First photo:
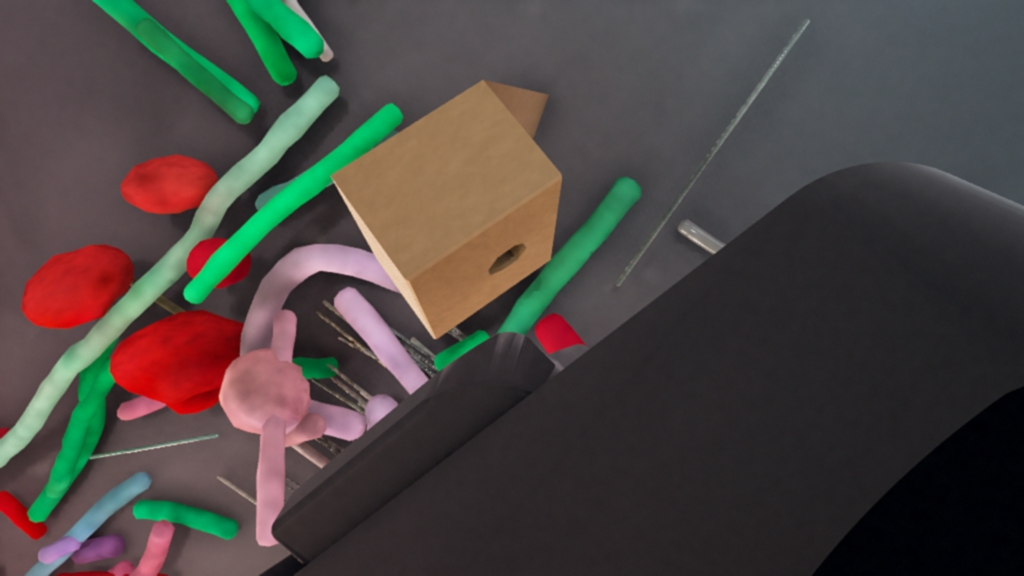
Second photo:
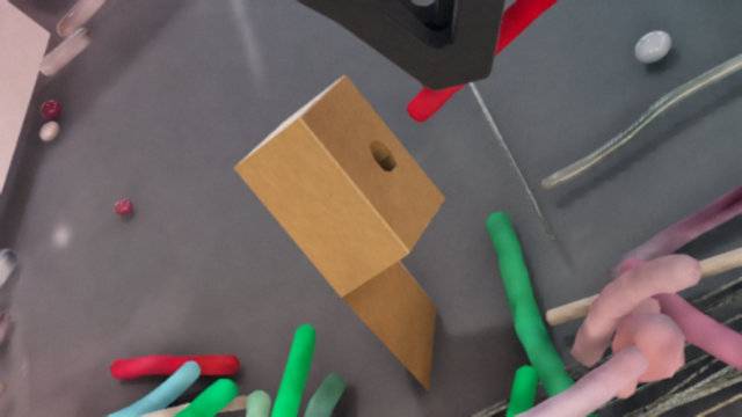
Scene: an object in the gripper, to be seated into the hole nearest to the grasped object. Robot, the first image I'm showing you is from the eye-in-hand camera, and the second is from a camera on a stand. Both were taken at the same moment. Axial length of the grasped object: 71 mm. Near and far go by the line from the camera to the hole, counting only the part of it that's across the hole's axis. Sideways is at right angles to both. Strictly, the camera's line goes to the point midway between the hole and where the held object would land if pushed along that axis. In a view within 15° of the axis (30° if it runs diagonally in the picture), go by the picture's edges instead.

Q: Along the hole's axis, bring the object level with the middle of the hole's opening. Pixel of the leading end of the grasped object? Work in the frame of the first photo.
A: (496, 258)

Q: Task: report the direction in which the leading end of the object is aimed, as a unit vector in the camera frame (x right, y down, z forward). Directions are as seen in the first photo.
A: [-0.54, -0.77, 0.34]

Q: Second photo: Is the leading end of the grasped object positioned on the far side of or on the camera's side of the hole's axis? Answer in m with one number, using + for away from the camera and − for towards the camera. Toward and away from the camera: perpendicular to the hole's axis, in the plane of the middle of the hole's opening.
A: -0.003

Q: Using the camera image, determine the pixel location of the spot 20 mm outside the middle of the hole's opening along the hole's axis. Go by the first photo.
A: (571, 341)

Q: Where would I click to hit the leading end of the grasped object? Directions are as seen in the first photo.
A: (543, 319)

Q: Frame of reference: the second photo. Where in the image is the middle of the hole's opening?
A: (383, 156)

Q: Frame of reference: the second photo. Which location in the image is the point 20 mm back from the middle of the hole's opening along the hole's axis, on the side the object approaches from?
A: (444, 113)

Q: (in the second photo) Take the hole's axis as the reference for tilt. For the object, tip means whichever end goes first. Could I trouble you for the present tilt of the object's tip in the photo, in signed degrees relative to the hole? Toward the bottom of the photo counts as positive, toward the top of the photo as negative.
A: +5.0°

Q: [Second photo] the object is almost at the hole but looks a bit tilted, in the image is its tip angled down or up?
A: its tip is angled down.

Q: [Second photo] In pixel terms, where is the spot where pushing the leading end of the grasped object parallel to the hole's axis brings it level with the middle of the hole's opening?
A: (369, 147)

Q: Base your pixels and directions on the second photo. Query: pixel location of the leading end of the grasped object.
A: (413, 115)

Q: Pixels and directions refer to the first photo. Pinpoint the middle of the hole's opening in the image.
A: (507, 259)

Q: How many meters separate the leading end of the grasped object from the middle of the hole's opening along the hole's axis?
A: 0.014 m

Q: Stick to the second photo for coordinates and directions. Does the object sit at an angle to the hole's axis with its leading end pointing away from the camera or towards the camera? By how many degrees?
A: 3.5 degrees away

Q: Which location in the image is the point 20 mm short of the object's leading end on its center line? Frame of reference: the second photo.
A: (470, 64)

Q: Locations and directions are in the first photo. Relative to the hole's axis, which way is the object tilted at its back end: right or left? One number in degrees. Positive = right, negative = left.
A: -1.8

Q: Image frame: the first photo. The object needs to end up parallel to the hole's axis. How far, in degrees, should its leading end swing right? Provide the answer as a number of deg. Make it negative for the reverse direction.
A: -1.8
